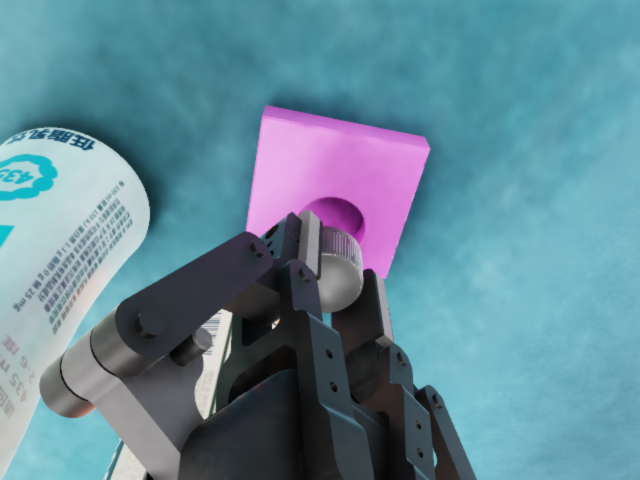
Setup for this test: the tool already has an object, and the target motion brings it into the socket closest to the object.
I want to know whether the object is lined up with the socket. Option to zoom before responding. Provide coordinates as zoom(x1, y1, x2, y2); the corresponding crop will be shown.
zoom(270, 160, 420, 310)
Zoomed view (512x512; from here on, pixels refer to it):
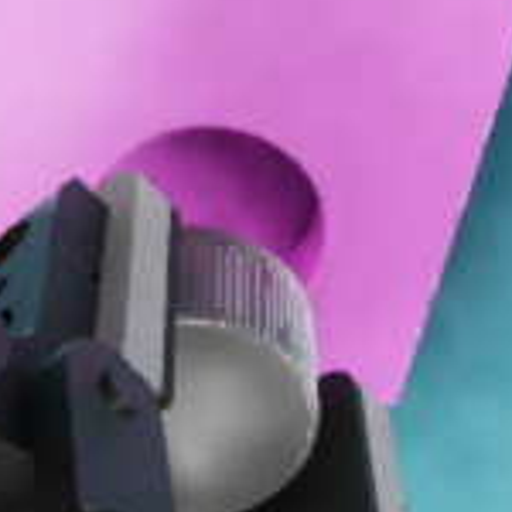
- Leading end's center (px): (184, 331)
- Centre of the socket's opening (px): (205, 233)
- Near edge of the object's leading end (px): (182, 223)
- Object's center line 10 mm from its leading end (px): (182, 385)
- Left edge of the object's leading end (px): (55, 331)
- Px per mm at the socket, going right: 7.7
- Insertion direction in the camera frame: [0.01, -0.53, 0.85]
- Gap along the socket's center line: 26.1 mm
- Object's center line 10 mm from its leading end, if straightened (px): (184, 382)
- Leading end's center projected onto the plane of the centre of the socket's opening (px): (184, 217)
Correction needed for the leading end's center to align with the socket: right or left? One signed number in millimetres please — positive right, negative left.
+2.7
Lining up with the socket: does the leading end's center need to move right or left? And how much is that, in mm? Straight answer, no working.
2.7 mm right
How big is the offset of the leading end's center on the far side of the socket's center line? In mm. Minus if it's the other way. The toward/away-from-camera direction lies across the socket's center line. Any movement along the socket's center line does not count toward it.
-2.3
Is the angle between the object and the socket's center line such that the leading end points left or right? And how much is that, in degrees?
2° right
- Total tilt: 3°
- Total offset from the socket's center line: 3.5 mm
